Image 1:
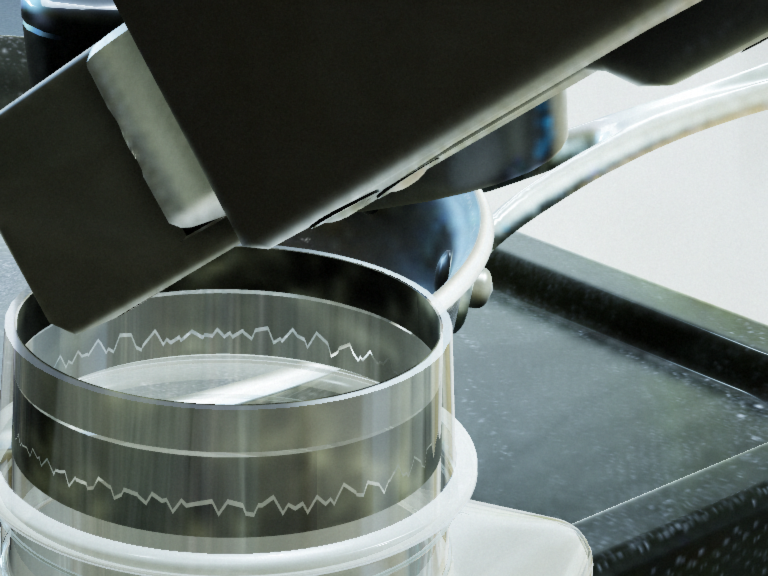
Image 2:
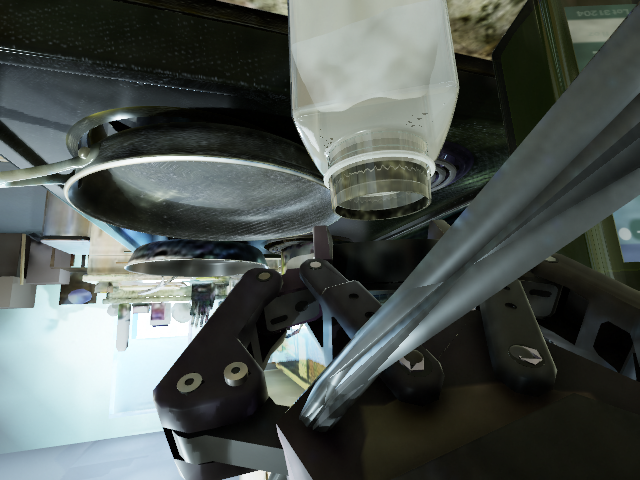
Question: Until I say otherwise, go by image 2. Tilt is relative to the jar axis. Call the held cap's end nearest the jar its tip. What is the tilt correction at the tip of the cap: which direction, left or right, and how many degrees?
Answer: Left, 2°

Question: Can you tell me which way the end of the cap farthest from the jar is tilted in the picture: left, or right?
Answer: Left

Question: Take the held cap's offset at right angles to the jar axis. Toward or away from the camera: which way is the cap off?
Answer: Toward the camera

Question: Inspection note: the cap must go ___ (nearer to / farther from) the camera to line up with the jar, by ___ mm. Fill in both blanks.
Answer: Farther from, 8.2 mm

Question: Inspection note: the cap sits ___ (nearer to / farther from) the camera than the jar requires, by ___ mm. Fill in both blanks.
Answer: Nearer to, 8.2 mm

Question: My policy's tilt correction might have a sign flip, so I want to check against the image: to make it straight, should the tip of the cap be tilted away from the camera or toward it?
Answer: The tip should be tilted away from the camera.

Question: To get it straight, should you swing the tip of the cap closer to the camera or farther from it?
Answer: farther

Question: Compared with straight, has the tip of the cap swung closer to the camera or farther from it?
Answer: closer
